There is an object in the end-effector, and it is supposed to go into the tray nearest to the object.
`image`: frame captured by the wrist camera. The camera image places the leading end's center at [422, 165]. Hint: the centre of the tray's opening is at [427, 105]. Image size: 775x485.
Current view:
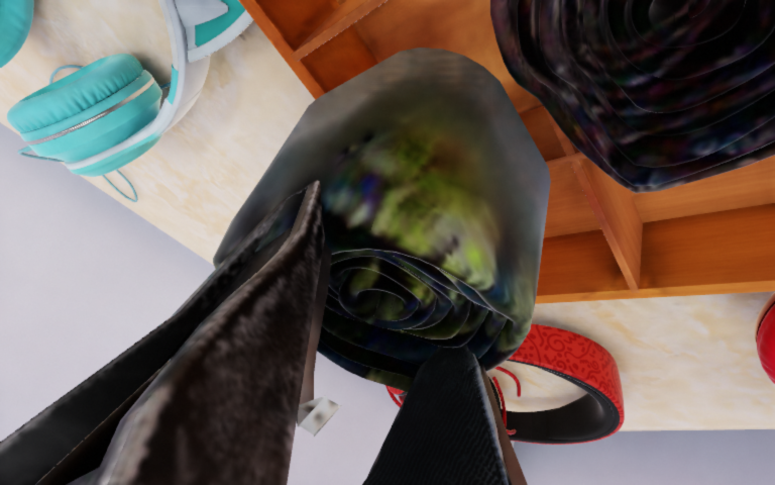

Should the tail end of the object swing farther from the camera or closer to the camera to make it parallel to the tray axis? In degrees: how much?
closer, 1°

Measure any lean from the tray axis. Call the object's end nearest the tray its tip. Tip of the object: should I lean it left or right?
Right.

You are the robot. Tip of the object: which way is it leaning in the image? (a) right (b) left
b
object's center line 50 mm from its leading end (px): [381, 283]
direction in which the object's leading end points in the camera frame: [0.29, -0.78, 0.55]
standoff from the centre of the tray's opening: 32 mm
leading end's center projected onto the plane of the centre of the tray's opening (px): [449, 114]
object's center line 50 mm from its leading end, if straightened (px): [367, 275]
